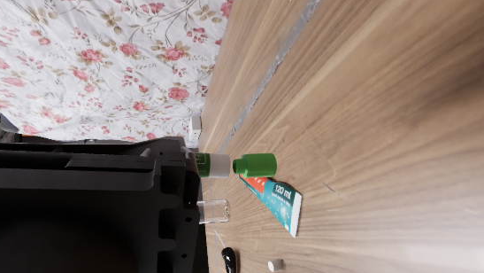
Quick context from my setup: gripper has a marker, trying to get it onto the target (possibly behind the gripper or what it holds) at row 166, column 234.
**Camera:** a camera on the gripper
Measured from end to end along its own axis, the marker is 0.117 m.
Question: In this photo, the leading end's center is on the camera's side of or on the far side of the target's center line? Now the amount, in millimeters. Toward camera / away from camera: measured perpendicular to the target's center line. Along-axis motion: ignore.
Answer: Can't tell exactly from this view: somewhere between 1 mm to the far side and 11 mm to the far side. A closer look or another angle would help.
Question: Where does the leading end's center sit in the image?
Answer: (227, 166)
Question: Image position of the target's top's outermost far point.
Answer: (232, 166)
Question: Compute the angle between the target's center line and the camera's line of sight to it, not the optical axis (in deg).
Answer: 73 deg
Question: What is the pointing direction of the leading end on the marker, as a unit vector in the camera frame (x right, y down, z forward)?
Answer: [0.99, 0.05, 0.14]
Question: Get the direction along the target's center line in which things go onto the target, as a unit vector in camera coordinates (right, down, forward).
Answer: [0.99, -0.04, 0.15]
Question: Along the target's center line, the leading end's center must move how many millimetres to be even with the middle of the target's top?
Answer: 4 mm
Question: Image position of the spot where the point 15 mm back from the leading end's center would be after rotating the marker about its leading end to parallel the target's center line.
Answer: (206, 167)
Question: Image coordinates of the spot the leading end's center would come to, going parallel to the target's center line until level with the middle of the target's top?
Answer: (233, 166)
